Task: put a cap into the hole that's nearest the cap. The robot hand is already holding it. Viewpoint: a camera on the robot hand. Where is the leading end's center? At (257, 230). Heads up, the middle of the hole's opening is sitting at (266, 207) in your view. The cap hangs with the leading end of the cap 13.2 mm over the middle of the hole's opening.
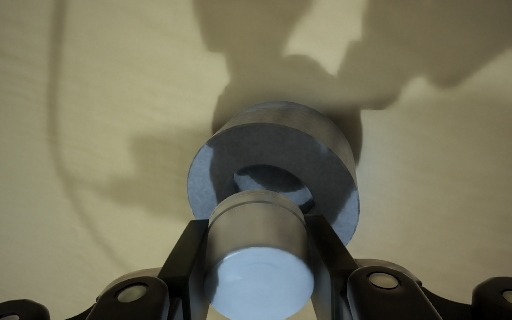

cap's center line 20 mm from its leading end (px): (258, 279)
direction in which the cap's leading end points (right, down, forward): [-0.02, -0.43, 0.90]
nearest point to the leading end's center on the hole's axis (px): (257, 229)
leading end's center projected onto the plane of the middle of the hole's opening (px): (265, 207)

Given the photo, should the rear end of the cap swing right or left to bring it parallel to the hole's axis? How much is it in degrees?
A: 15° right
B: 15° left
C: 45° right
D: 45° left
B

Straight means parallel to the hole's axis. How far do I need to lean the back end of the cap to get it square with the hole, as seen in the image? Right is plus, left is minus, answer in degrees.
-15°

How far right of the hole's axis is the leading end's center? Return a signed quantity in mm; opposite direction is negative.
-0.2

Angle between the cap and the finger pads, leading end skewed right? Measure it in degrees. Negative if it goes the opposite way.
0

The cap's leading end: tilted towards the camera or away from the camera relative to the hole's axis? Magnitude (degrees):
away, 5°

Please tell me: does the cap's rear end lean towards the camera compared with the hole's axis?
yes

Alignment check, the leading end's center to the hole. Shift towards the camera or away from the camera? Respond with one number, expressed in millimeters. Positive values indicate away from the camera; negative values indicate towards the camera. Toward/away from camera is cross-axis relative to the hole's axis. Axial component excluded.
-0.4

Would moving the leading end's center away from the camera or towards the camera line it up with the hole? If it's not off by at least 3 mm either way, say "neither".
neither
